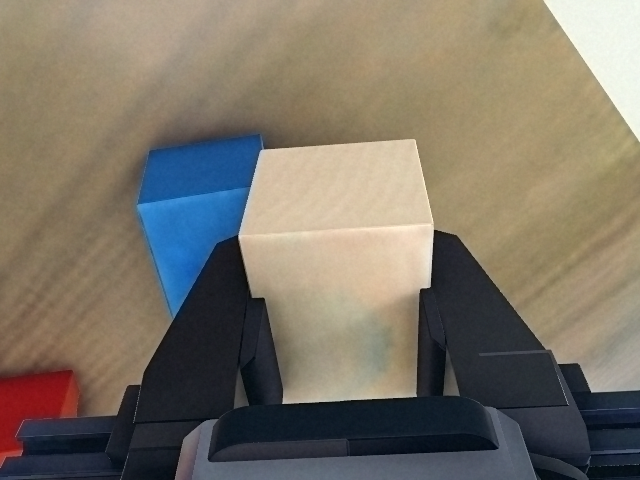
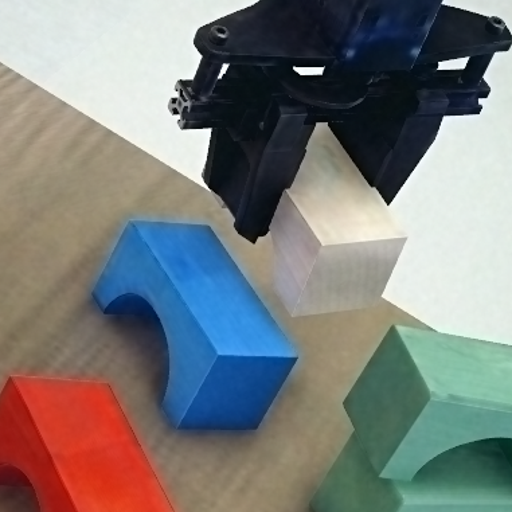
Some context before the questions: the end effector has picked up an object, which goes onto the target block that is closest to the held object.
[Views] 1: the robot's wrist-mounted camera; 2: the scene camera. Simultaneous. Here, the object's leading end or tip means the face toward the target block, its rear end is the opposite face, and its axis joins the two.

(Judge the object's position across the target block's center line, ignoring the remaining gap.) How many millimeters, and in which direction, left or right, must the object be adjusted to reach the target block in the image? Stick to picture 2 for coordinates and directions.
12.4 mm, left
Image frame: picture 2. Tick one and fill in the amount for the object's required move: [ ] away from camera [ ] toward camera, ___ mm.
Toward camera, 28.2 mm
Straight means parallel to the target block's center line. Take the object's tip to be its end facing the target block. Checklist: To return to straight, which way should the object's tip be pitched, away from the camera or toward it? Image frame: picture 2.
The tip should be pitched 10° toward the camera.
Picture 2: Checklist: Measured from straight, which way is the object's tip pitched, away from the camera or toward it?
The tip is pitched 10° away from the camera.
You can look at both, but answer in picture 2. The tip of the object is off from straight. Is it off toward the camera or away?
away
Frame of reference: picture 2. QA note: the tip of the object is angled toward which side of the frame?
Right
